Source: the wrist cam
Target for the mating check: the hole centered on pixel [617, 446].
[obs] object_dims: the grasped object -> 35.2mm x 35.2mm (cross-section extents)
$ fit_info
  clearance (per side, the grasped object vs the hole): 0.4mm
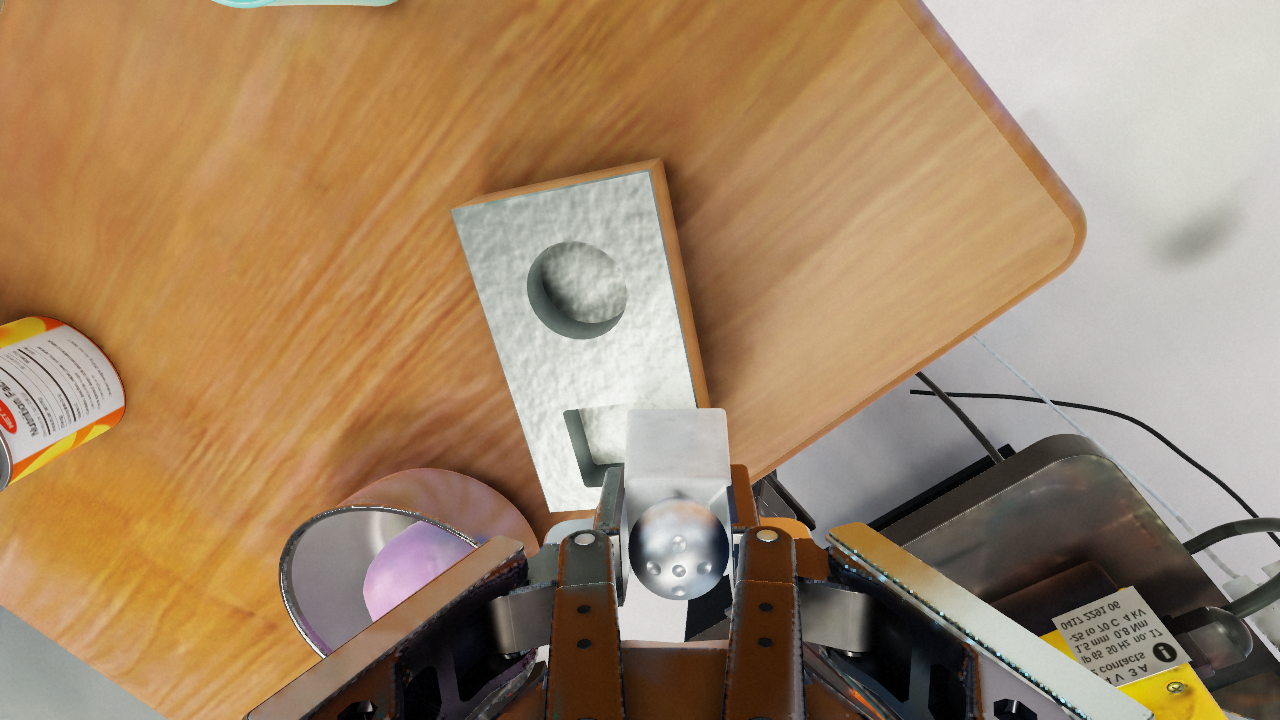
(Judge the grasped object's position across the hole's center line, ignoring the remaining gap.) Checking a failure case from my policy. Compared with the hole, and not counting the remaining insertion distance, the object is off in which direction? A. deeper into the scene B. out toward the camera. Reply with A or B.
B
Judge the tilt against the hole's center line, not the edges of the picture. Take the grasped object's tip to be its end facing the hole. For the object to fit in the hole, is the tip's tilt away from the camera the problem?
Yes
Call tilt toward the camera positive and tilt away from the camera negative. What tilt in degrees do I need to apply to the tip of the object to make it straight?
+14°
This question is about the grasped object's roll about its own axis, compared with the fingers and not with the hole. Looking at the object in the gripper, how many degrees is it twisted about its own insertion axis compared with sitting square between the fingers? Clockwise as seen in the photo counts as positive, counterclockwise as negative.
2°
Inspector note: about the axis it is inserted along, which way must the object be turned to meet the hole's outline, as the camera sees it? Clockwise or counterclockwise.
counterclockwise
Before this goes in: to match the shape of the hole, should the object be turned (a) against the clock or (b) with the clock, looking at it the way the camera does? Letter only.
a
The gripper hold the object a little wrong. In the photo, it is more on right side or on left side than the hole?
Right side
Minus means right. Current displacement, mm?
-22.2 mm
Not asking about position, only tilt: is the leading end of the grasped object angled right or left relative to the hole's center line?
Left
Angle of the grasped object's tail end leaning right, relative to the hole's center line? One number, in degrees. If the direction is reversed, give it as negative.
3
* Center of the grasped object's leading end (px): [676, 454]
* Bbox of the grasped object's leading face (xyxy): [626, 407, 725, 500]
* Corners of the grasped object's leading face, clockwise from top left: [626, 408], [725, 407], [725, 500], [629, 500]
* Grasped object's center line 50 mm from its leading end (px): [677, 517]
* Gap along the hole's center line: 11.1 mm
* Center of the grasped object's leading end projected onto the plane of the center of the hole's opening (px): [680, 438]
